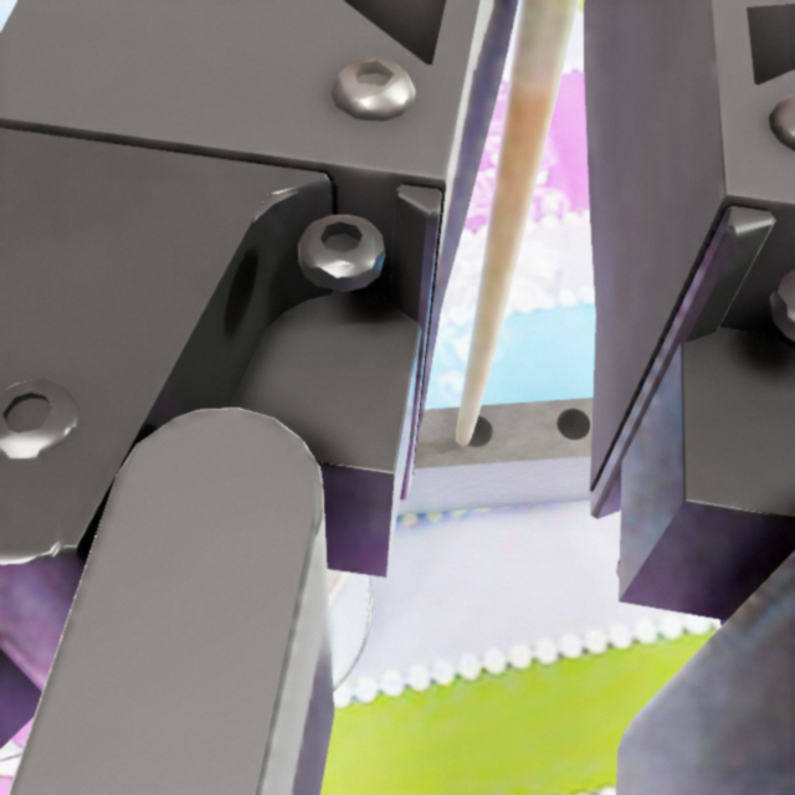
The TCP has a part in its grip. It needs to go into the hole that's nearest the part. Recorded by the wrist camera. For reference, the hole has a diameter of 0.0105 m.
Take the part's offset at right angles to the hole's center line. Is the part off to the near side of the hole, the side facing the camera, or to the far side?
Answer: near

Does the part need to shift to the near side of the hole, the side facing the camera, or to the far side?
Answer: far

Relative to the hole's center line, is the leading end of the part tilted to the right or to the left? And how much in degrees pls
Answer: 0°

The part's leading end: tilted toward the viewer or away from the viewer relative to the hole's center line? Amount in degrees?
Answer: 6° away

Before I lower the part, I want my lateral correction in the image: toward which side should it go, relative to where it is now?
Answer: The right.

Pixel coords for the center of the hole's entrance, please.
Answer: (475, 431)

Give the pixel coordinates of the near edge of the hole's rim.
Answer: (472, 446)

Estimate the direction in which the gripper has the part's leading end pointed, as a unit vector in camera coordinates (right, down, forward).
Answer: [0.02, 0.30, 0.95]

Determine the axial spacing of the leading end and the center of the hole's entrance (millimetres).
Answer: 1.5

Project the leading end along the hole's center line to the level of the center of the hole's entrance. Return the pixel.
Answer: (462, 442)

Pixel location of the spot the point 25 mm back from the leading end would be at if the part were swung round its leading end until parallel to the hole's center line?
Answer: (469, 409)

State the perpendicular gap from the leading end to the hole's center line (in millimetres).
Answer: 5.7
